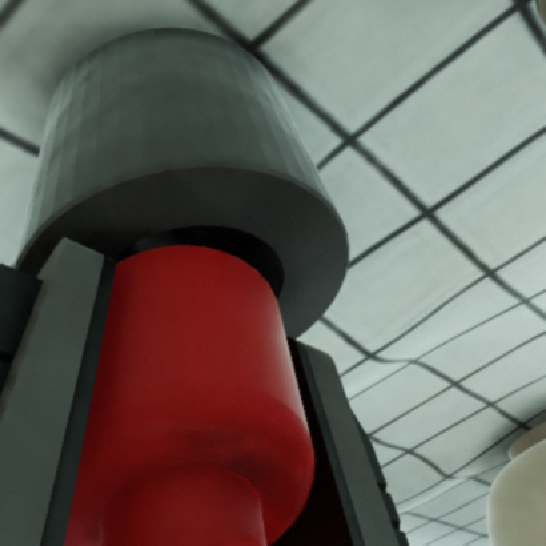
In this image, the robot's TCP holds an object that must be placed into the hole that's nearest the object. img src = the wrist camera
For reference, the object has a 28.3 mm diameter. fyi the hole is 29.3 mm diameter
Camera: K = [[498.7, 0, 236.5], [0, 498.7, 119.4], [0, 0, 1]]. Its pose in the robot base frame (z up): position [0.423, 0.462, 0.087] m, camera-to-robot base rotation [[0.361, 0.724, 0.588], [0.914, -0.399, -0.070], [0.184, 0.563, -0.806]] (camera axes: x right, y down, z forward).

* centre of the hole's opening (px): (190, 293)
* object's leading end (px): (178, 327)
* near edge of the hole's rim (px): (184, 226)
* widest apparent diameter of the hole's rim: 195 px
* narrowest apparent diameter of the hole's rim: 120 px
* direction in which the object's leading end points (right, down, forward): [-0.12, -0.37, 0.92]
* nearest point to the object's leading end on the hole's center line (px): (196, 333)
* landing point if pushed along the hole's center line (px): (174, 287)
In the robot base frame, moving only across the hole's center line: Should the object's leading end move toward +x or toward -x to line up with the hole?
+x
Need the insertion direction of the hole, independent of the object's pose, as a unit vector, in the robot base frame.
[0.00, 0.00, -1.00]
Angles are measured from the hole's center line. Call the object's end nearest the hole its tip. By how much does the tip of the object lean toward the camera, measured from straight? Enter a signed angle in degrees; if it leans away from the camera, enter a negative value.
-13°
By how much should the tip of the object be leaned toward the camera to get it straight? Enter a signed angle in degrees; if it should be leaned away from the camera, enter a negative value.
13°
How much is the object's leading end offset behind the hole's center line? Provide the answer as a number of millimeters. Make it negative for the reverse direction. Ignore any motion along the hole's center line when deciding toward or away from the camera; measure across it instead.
-2.2
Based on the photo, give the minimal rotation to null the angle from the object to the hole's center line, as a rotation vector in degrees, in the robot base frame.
[2, 13, 0]
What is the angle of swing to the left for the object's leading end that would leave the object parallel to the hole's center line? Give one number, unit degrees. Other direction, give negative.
3
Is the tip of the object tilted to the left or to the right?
The tip is tilted to the right.
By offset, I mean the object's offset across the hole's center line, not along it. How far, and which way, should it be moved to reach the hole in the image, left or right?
2.3 mm right
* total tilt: 13 deg
